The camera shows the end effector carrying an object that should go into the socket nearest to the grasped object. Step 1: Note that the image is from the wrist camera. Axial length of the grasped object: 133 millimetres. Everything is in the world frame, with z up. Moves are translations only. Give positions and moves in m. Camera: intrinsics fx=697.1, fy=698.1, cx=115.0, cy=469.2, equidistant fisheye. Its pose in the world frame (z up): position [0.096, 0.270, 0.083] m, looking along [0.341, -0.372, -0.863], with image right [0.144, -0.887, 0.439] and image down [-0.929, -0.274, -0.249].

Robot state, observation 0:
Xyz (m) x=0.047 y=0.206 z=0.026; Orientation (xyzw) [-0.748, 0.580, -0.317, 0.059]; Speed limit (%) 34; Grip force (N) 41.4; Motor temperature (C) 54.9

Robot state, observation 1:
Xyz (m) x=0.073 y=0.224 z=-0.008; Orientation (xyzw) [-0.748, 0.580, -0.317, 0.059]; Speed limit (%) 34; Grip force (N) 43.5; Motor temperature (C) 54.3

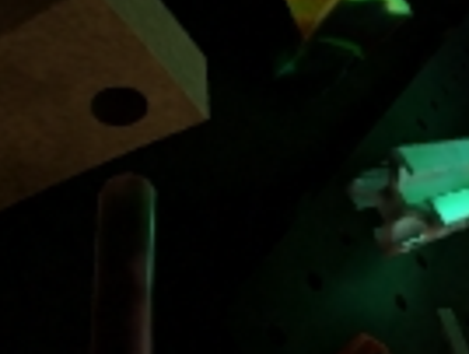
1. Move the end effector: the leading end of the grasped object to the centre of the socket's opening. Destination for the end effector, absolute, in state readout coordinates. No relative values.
x=0.095 y=0.227 z=-0.012
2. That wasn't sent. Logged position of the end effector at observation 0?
x=0.047 y=0.206 z=0.026
